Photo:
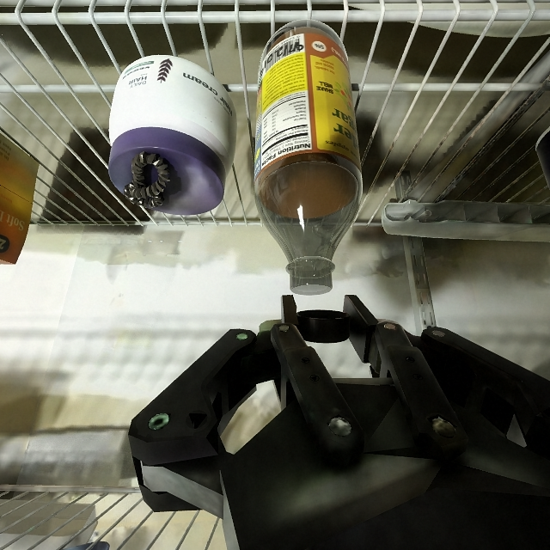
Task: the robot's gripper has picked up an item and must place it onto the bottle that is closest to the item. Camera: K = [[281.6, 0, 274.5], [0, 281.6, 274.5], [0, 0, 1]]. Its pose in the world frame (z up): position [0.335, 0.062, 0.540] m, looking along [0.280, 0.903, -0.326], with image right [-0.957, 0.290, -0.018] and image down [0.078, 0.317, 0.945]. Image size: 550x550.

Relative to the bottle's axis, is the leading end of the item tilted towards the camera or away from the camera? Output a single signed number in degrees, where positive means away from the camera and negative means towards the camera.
-21
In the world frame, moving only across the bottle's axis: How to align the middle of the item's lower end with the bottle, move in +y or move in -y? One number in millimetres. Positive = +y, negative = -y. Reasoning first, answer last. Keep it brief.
Move right ≈ -6.0 mm, along [-0.99, 0.15, 0.00]
Move away from the camera ≈ 0.9 mm, along [0.15, 0.99, 0.00]
y: -6.0 × 0.15 + 0.9 × 0.99 = 0.0 mm
Answer: 0.0
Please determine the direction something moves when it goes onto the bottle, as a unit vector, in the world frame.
[0.00, 0.00, -1.00]
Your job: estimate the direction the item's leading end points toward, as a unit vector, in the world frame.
[-0.09, -0.35, -0.93]
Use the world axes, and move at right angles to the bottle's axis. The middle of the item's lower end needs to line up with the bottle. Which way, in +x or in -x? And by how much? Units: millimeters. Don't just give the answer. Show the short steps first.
Move right ≈ -6.0 mm, along [-0.99, 0.15, 0.00]
Move away from the camera ≈ 0.9 mm, along [0.15, 0.99, 0.00]
x: -6.0 × -0.99 + 0.9 × 0.15 = 6.1 mm
Answer: 6.1 mm +x
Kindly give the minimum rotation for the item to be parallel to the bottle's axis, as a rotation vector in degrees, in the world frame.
[21, -5, 0]
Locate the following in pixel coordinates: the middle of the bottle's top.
(310,290)
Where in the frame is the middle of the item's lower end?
(322,313)
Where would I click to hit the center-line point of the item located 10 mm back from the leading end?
(322,331)
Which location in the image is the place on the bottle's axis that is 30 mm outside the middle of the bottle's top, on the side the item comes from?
(312,343)
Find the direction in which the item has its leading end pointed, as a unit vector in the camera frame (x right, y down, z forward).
[0.00, -1.00, -0.04]
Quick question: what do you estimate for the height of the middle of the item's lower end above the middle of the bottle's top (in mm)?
13.9
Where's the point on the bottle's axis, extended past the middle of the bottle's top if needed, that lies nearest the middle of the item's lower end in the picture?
(311,314)
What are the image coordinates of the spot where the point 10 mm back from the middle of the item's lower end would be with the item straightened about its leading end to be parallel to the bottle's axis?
(322,332)
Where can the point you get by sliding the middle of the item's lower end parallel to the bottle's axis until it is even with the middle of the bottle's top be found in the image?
(321,289)
